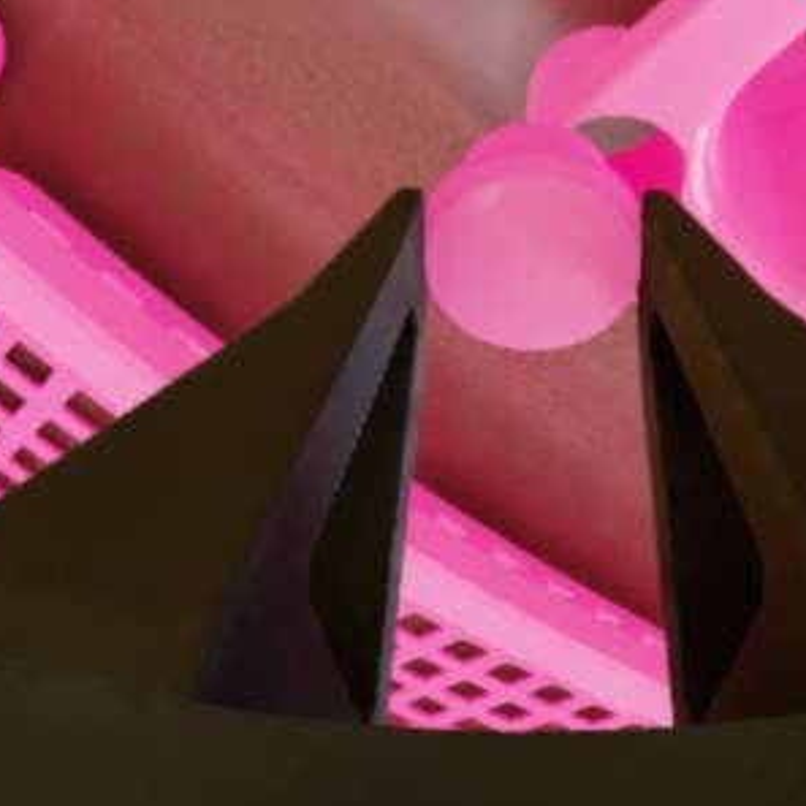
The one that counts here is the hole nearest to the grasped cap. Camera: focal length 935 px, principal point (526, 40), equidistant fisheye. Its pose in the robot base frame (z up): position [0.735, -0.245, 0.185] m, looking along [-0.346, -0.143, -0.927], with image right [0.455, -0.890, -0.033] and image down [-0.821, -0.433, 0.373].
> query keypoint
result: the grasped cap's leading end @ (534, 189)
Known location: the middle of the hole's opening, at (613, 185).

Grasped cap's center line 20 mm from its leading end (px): (532, 268)
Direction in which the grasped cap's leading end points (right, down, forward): [0.02, -0.36, 0.93]
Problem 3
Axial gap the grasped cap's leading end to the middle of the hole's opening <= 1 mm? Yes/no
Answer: No
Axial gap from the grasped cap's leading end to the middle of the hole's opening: 6.9 mm
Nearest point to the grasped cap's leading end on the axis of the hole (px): (616, 209)
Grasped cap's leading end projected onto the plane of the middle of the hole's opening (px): (535, 165)
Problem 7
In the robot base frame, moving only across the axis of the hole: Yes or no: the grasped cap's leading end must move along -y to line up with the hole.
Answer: Yes
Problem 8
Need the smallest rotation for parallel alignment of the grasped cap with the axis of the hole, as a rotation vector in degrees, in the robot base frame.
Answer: [0, -1, 0]
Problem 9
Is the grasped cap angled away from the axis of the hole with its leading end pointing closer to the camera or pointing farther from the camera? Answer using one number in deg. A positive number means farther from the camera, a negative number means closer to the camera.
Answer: +1
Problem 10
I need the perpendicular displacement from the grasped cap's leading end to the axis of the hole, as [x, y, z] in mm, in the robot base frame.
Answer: [2.5, -12.1, 0.0]
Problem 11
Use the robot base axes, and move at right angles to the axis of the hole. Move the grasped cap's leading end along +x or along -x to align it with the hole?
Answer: +x
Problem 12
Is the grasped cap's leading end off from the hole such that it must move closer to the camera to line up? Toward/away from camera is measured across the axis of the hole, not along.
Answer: No
